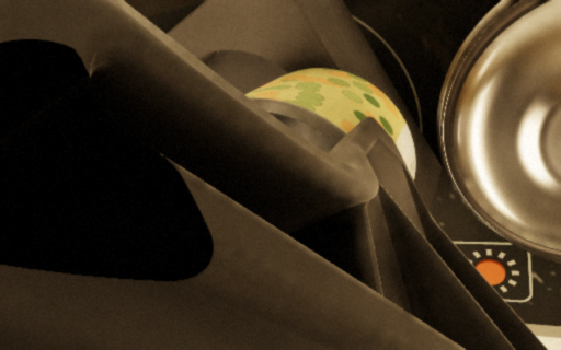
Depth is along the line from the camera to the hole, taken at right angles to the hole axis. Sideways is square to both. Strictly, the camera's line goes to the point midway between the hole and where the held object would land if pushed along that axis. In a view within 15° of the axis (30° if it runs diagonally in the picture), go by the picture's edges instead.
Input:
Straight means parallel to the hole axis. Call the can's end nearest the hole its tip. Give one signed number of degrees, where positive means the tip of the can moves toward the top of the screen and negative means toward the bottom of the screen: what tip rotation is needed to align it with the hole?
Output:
2

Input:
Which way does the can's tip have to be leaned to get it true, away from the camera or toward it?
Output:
Toward

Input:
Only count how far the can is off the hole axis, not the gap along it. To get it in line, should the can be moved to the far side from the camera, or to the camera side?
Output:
To the far side from the camera, 21 mm.

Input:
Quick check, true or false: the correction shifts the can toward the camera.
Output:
False

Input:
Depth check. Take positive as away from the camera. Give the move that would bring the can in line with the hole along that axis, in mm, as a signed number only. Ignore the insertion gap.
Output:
+21

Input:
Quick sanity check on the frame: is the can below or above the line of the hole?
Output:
Below

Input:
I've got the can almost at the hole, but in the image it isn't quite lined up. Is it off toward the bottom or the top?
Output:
bottom
